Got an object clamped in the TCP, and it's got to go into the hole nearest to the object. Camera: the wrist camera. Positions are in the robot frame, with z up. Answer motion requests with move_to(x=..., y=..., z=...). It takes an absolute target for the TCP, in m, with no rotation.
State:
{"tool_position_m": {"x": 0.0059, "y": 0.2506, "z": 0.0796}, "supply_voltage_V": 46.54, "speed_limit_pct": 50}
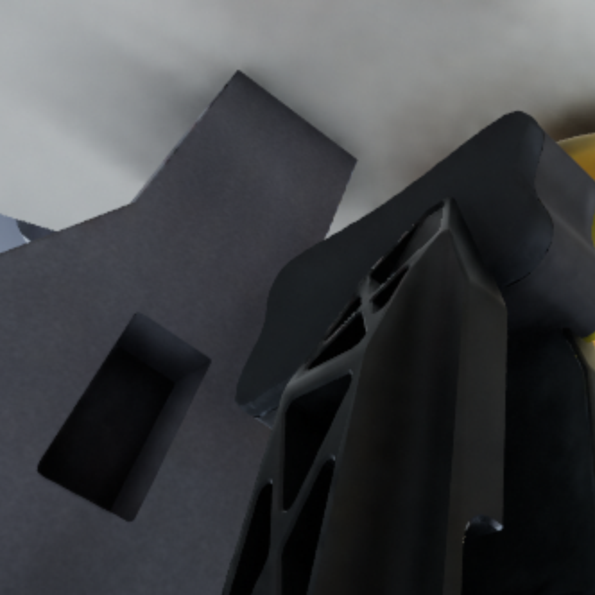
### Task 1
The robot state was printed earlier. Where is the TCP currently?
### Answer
{"x": 0.0059, "y": 0.2506, "z": 0.0796}
